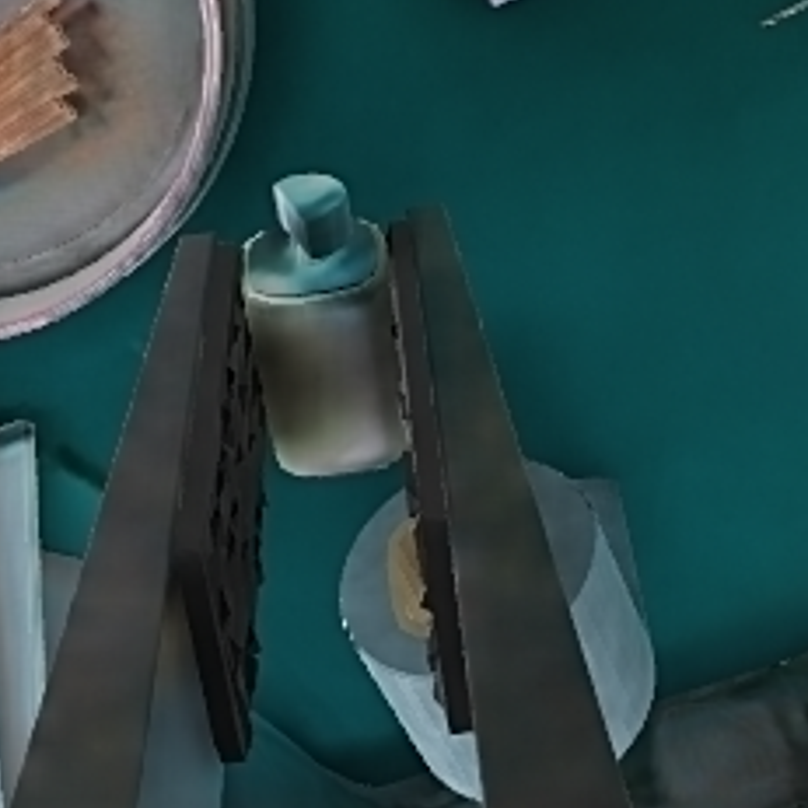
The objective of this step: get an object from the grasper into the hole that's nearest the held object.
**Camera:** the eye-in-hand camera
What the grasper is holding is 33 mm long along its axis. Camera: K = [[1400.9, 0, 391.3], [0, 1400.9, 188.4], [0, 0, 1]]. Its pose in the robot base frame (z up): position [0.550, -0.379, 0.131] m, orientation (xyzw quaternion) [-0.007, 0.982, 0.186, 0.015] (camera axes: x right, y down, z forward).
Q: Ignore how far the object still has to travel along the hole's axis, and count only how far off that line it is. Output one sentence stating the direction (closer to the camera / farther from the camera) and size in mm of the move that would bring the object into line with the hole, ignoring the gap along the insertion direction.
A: Move it 4.3 mm closer to the camera.
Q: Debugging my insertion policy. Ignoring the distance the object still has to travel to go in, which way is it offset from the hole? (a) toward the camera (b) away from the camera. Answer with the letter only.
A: b
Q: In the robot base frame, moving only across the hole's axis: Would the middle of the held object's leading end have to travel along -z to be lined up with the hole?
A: no
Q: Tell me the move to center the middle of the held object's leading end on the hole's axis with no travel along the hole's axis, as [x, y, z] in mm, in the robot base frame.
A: [-6.5, -2.0, 2.4]
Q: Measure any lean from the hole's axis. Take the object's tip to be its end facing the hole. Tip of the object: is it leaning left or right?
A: Left.
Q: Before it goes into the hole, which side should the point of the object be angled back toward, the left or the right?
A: It should be angled back toward the right.
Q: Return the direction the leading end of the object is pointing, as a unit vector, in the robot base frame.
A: [-0.11, 0.98, -0.18]
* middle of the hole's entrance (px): (464, 559)
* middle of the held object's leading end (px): (343, 438)
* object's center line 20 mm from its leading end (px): (319, 296)
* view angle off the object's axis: 49°
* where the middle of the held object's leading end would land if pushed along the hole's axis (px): (410, 559)
